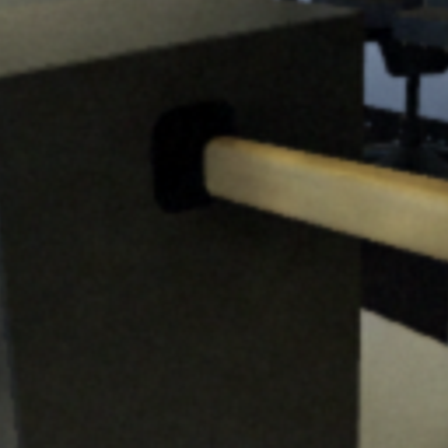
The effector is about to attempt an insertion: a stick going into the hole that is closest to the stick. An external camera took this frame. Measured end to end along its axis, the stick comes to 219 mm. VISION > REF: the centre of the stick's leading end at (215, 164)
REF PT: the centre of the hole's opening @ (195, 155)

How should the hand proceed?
Swing the stick's tail end 7° toward the bottom of the picture and 12° toward the viewer, pivoting on its leading end. Then guide it straight in.
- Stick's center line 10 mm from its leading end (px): (306, 186)
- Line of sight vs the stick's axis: 52°
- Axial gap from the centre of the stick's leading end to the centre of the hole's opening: 4 mm
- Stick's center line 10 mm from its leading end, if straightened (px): (286, 194)
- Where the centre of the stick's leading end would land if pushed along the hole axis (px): (192, 154)
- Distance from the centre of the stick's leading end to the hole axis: 0 mm
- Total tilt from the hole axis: 14°
